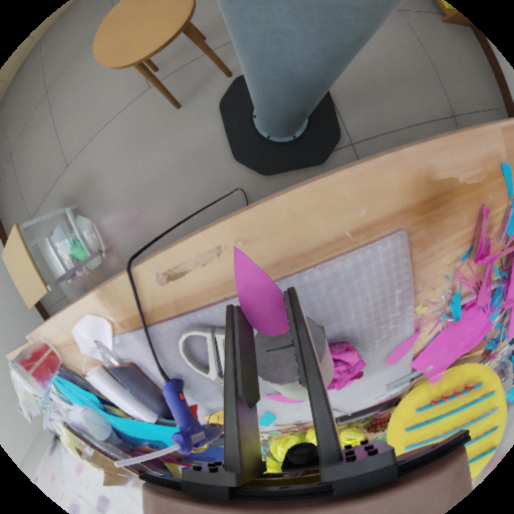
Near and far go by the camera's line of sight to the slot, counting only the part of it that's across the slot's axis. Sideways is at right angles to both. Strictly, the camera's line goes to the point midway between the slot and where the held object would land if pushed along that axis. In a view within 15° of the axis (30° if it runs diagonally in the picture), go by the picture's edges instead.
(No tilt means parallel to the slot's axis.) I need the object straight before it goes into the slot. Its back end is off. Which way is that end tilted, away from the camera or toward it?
Away from the camera.
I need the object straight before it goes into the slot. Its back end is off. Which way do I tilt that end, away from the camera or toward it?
Toward the camera.
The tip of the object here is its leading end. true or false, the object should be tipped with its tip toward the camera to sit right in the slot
false
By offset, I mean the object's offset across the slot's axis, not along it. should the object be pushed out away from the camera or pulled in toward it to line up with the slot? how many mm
pulled in toward the camera, 2 mm
